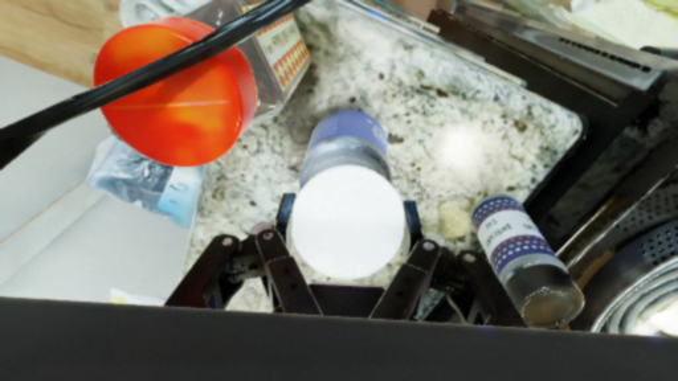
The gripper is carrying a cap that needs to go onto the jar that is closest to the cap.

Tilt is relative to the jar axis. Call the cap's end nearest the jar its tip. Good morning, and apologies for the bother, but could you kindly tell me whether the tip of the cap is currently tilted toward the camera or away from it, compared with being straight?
Away
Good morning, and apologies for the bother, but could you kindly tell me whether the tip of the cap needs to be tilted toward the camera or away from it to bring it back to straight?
Toward
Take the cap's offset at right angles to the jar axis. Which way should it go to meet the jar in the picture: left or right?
Left
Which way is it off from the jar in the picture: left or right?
Right
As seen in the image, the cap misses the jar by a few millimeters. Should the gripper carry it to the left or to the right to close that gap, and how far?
To the left, 3 mm
